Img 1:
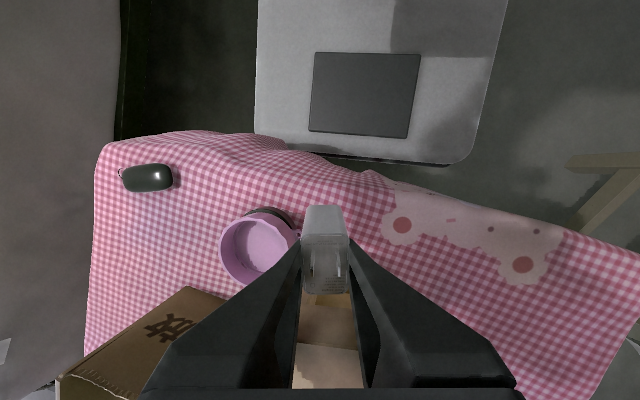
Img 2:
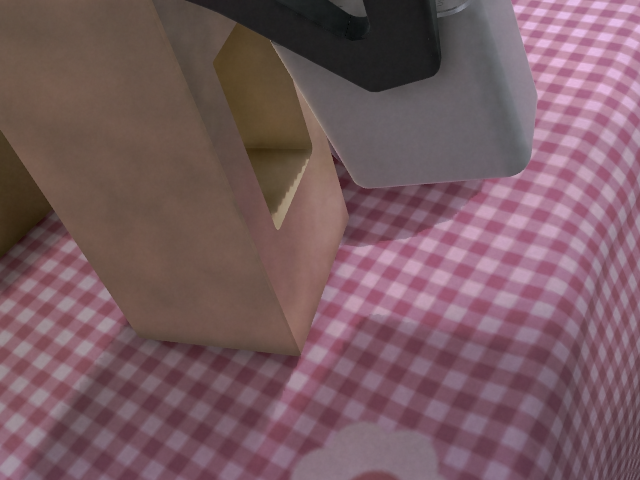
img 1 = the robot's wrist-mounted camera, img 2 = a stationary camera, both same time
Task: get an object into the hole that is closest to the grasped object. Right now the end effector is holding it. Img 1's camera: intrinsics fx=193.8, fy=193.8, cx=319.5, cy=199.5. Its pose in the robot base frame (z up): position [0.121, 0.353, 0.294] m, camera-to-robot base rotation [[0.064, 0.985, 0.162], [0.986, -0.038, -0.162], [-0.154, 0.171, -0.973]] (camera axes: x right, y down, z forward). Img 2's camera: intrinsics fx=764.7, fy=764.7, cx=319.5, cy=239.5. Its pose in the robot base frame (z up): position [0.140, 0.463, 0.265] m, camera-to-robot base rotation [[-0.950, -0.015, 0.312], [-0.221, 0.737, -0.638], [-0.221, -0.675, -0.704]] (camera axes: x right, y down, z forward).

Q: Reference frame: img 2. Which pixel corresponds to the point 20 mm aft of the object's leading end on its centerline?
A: (412, 69)

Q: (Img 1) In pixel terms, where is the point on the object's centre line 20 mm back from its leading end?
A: (324, 244)

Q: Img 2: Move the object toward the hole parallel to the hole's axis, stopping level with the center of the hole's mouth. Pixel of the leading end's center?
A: (273, 84)

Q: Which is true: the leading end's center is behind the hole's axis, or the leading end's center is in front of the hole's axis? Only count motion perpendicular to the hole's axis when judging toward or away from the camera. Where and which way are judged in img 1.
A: in front

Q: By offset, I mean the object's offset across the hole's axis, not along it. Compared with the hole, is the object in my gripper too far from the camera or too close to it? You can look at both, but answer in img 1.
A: It's too close to the camera.

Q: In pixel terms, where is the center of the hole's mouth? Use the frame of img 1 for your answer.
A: (333, 283)

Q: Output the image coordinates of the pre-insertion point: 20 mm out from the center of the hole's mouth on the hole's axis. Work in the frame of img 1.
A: (333, 257)

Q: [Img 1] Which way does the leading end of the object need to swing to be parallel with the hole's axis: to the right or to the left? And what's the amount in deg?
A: 1 degree left

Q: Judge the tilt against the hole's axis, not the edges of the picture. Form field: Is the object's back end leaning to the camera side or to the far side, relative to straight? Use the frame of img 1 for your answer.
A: The back end leans 9° to the camera side.

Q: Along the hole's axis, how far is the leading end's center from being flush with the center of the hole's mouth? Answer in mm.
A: 12.1 mm

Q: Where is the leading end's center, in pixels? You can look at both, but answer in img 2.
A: (325, 83)

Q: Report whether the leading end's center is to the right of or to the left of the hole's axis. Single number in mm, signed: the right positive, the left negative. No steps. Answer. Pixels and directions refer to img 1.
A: -5.6

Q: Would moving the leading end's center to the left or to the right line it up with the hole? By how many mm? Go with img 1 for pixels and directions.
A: 5.6 mm right

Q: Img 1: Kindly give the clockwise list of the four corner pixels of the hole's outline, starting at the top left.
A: (318, 265), (353, 268), (354, 309), (305, 304)

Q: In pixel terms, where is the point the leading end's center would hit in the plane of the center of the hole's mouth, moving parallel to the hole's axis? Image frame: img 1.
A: (325, 285)

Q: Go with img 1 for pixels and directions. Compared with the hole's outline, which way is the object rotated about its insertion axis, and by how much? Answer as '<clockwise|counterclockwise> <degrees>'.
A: counterclockwise 8

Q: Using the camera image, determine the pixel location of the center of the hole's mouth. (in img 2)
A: (270, 112)

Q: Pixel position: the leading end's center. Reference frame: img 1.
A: (325, 269)

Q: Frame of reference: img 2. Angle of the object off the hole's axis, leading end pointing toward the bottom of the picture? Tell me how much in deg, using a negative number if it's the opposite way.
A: +7

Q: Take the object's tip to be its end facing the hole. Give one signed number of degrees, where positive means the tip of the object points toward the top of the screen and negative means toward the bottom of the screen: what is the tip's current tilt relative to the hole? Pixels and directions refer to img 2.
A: -7
